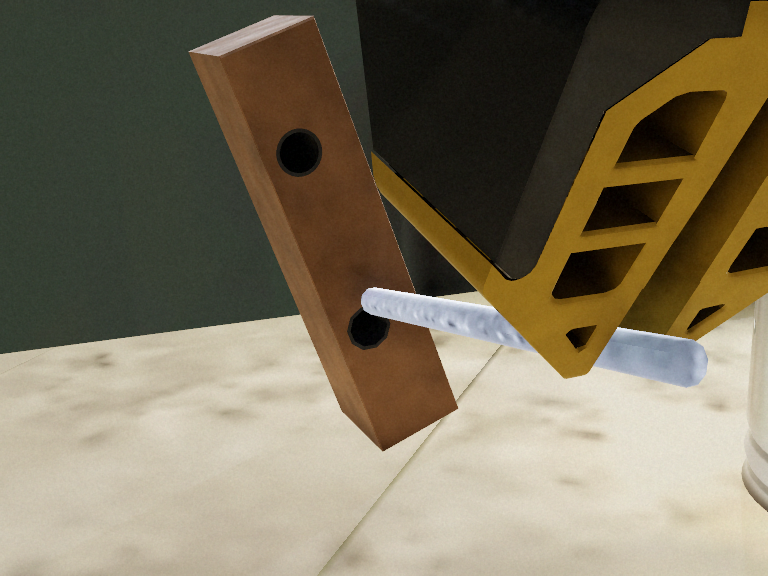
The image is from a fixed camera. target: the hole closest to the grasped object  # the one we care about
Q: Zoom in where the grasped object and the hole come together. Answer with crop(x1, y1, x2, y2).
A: crop(300, 220, 470, 390)
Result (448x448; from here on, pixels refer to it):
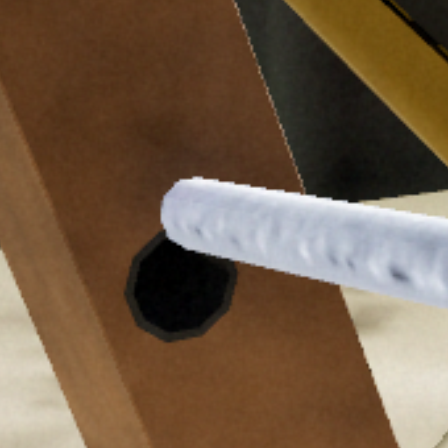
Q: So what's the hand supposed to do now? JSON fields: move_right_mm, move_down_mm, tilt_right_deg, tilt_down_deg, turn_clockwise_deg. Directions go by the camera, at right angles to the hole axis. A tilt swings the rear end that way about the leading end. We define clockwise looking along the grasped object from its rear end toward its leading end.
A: {"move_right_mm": 0.5, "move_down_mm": 7.6, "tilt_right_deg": 0, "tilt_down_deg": 11, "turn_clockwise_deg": 0}
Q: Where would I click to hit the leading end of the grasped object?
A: (190, 213)
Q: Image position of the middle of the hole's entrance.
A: (181, 283)
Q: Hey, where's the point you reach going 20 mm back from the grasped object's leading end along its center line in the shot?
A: (281, 231)
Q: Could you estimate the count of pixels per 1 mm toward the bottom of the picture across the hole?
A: 10.5
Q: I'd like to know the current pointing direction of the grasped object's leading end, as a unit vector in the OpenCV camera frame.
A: [-0.38, -0.06, 0.92]
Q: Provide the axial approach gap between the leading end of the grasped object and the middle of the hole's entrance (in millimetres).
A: 3
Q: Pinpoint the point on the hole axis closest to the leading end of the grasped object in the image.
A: (195, 293)
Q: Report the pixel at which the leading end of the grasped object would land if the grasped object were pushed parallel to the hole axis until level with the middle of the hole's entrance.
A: (176, 203)
